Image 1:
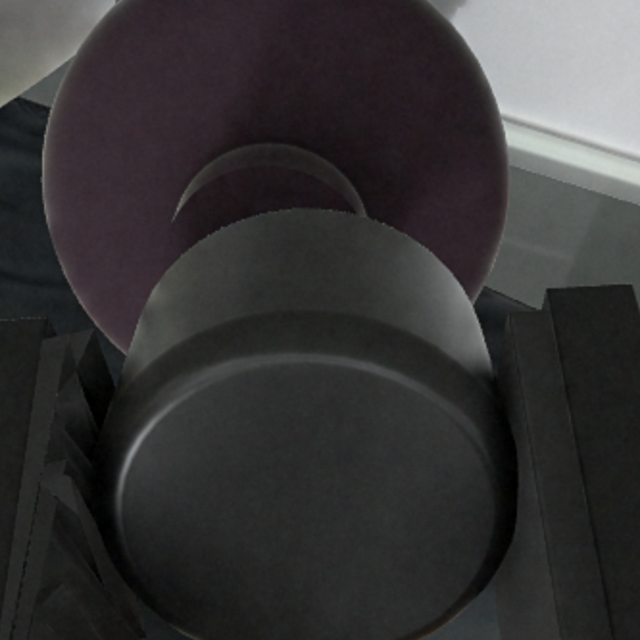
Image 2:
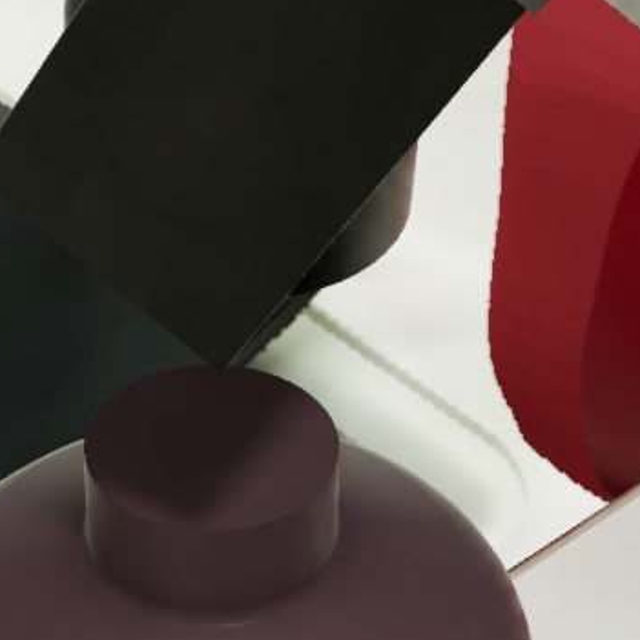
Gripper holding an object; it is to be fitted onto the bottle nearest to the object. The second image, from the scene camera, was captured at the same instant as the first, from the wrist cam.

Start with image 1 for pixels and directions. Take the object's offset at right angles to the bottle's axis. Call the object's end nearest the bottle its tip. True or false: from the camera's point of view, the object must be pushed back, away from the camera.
True
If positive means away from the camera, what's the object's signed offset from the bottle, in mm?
-0.7 mm
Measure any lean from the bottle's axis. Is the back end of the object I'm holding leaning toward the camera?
No.
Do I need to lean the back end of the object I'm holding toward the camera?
Yes.
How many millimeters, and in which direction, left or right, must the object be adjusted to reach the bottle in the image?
5.1 mm, left
